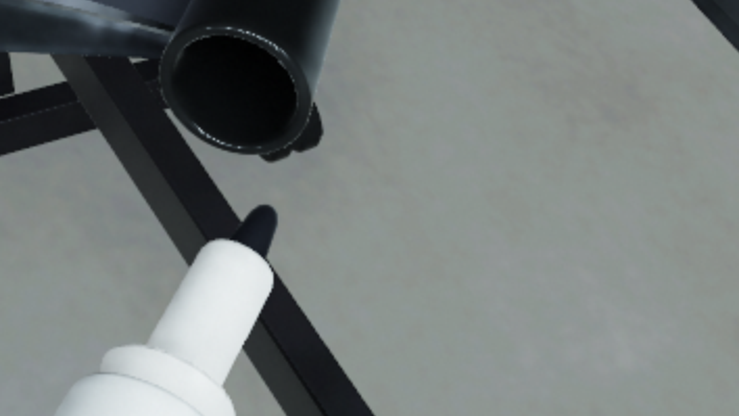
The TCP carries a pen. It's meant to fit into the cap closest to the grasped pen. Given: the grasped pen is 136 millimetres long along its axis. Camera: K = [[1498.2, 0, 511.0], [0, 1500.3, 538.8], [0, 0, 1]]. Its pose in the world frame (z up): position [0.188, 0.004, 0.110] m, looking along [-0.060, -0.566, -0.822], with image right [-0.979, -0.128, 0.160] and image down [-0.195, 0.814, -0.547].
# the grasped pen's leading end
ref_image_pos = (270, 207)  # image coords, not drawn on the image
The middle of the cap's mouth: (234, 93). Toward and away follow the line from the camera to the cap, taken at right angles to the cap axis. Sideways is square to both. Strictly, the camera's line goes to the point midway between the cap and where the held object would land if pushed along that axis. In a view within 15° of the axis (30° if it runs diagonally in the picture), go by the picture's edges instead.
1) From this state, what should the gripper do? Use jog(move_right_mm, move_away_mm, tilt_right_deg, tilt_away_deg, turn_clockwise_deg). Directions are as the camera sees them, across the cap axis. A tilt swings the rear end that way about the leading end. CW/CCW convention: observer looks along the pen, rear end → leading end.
jog(-6.7, -7.8, 8, -12, 0)
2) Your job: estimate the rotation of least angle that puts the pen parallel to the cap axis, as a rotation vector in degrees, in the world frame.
[10, -1, 10]
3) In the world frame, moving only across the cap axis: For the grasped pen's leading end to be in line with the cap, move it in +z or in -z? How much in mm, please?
+z, 9.1 mm
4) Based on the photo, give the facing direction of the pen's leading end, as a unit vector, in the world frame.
[-0.18, -0.98, 0.12]
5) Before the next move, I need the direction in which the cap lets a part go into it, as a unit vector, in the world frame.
[0.00, -1.00, -0.06]
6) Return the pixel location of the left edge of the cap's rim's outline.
(172, 67)
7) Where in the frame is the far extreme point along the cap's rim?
(218, 139)
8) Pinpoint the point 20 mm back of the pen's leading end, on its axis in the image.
(182, 367)
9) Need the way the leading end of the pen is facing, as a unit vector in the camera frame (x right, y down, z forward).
[0.32, -0.82, 0.47]
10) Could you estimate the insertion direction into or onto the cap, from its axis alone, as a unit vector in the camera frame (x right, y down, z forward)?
[0.12, -0.78, 0.61]
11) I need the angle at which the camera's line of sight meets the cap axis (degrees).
39 degrees
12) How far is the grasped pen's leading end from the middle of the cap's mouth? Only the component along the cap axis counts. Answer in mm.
4.1 mm
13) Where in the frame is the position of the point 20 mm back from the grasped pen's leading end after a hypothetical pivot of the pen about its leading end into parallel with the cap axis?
(221, 354)
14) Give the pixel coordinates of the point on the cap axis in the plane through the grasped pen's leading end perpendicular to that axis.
(223, 120)
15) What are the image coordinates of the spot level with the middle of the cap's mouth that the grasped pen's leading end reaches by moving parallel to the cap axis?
(279, 180)
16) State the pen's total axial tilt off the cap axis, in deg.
14 degrees
